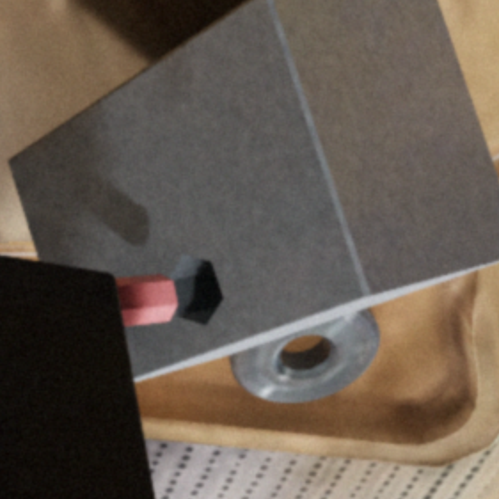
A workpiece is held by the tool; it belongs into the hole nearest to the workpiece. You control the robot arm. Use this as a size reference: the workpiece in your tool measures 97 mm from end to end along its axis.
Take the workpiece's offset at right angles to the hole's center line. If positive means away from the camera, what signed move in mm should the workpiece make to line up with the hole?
+4.6 mm
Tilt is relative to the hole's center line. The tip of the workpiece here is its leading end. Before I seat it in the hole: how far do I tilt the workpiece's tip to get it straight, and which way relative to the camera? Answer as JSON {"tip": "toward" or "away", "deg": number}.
{"tip": "away", "deg": 10}
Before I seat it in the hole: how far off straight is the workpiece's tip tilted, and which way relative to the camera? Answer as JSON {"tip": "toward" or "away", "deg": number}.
{"tip": "toward", "deg": 10}
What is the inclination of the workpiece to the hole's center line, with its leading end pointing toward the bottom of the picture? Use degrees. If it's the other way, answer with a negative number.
6
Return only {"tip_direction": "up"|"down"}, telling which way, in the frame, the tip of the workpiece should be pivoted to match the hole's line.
{"tip_direction": "up"}
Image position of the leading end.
(164, 297)
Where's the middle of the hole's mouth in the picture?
(194, 289)
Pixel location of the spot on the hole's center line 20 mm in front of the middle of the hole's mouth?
(102, 311)
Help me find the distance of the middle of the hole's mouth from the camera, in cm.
20.2 cm
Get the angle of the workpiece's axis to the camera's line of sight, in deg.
58°
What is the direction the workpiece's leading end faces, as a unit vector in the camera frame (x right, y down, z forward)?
[0.88, -0.10, 0.47]
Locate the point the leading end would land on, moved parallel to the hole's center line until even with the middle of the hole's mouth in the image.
(213, 286)
